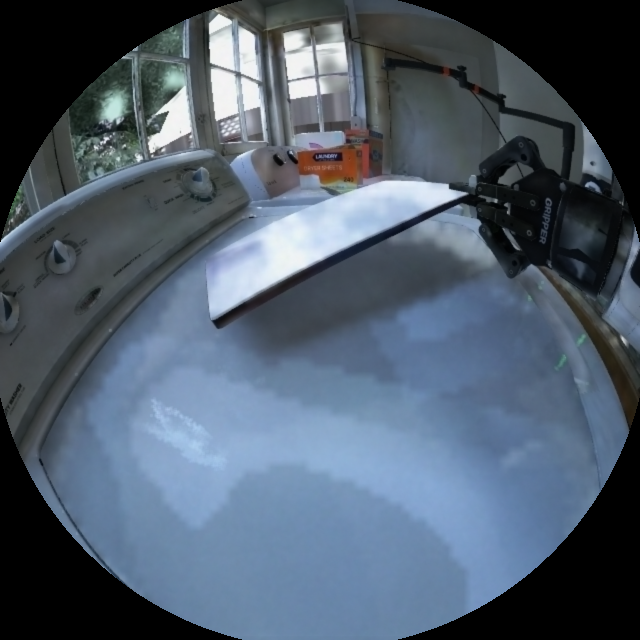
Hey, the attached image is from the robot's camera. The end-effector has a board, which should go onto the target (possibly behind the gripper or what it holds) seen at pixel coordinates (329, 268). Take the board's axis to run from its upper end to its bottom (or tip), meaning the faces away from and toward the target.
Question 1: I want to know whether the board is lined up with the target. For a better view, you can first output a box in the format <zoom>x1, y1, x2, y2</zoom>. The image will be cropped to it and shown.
<zoom>220, 110, 610, 500</zoom>
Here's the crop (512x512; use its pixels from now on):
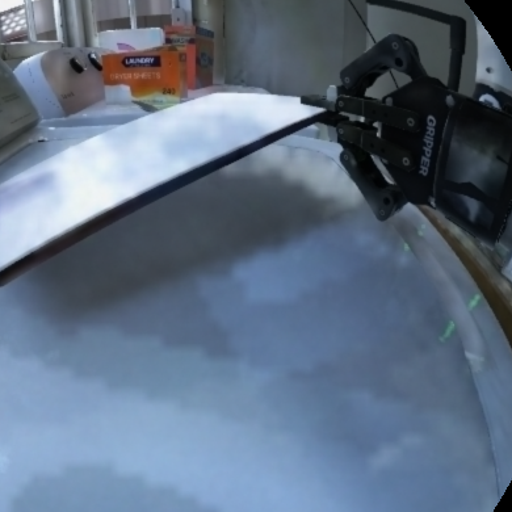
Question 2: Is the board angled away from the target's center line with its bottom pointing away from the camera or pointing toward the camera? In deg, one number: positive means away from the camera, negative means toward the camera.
-1
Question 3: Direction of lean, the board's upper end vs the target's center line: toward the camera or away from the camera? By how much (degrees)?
Away, 1°
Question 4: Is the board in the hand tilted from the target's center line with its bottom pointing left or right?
Right
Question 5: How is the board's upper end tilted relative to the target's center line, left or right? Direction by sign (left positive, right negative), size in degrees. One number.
13
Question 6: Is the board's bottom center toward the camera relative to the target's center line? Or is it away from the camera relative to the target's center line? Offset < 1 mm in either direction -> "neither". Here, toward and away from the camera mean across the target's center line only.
Away
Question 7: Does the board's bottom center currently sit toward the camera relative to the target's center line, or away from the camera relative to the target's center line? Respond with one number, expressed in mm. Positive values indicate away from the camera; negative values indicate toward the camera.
33.4
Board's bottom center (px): (160, 141)
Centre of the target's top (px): (144, 207)
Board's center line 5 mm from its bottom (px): (158, 135)
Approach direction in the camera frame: [0.08, 0.75, 0.66]
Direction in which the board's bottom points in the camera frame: [0.30, 0.73, 0.62]
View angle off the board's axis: 75°
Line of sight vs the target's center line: 62°
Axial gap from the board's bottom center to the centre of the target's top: 37.6 mm
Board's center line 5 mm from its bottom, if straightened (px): (160, 135)
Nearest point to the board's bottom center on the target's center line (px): (140, 156)
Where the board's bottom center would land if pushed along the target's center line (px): (162, 186)
